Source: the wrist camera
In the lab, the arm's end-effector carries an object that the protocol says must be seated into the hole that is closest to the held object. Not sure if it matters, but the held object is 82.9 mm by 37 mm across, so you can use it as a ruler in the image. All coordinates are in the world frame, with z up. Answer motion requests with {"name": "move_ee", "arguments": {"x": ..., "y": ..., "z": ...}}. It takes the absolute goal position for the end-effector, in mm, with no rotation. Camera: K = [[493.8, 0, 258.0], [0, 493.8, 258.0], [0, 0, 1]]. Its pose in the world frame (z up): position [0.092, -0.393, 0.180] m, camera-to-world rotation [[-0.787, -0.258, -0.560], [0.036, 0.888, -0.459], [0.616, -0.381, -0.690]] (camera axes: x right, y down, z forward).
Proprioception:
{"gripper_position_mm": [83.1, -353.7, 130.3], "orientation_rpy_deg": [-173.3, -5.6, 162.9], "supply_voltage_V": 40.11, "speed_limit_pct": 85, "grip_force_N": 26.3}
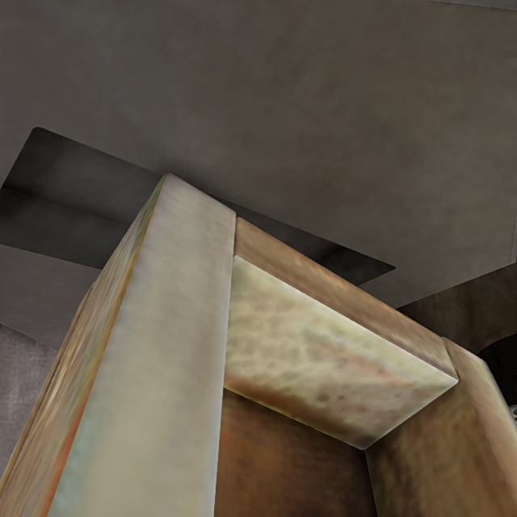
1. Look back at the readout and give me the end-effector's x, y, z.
[83.1, -353.7, 130.3]
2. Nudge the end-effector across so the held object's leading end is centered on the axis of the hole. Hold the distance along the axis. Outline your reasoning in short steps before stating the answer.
Now at [83.1, -353.7, 130.3]
Move by [16.8, 0.0, -9.5]
x: 83.1 + 16.8 = 99.9
y: -353.7 + 0.0 = -353.7
z: 130.3 - 9.5 = 120.8
=> {"name": "move_ee", "arguments": {"x": 99.9, "y": -353.7, "z": 120.8}}
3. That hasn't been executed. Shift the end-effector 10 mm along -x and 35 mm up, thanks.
{"name": "move_ee", "arguments": {"x": 73.1, "y": -353.7, "z": 165.3}}
